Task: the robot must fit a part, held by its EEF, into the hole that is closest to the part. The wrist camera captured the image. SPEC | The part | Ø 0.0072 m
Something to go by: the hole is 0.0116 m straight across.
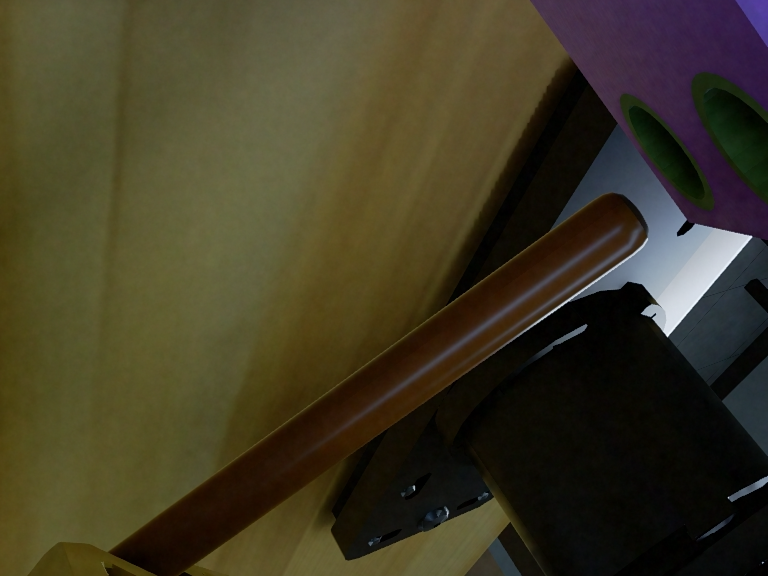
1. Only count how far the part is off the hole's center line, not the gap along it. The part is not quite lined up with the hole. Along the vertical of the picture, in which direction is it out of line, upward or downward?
Downward
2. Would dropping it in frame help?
No
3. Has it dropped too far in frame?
Yes
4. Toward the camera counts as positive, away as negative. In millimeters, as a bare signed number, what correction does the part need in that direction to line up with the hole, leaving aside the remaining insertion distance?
5.7
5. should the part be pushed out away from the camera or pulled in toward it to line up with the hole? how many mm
pulled in toward the camera, 5.7 mm
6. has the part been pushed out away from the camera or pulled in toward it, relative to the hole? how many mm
pushed out away from the camera, 5.7 mm
